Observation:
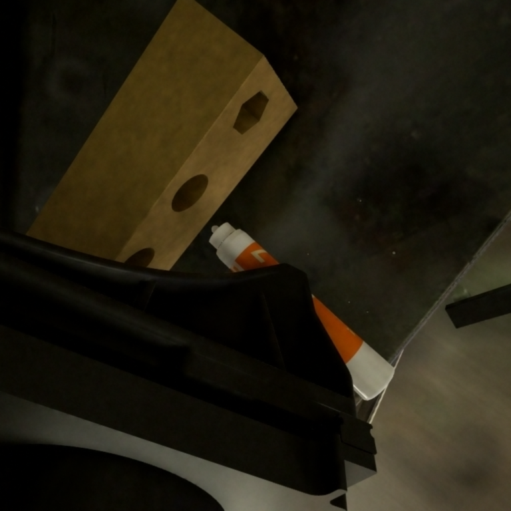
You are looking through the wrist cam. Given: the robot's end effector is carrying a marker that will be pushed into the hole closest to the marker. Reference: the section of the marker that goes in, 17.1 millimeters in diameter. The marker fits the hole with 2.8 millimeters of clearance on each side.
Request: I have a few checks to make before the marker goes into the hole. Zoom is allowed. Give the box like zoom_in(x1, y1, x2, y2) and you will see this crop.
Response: zoom_in(110, 130, 260, 280)
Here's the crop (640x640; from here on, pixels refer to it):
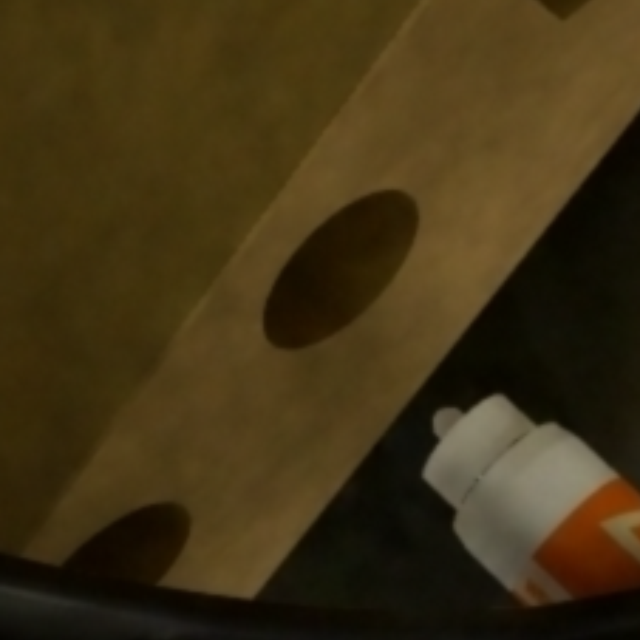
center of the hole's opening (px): (342, 271)
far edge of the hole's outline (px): (373, 302)
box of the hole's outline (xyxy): [262, 189, 418, 349]
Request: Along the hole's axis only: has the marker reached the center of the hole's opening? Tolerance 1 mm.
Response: no
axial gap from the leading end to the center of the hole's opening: 20 mm
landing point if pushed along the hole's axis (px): (318, 297)
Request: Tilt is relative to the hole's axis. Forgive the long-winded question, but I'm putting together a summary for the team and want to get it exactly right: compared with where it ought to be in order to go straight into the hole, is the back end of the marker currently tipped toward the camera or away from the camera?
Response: Away
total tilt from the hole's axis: 4.1°
